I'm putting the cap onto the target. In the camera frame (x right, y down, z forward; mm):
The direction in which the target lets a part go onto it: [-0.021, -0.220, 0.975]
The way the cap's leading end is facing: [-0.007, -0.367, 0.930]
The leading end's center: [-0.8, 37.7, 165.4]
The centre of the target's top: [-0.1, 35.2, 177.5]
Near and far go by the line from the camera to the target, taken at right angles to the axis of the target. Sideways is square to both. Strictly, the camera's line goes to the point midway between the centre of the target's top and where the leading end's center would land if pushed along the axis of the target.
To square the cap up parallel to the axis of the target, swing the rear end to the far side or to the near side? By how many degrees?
Near side, 9 degrees

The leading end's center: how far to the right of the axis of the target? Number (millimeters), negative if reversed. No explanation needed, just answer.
-1

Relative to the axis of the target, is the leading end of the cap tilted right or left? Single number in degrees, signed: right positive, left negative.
1
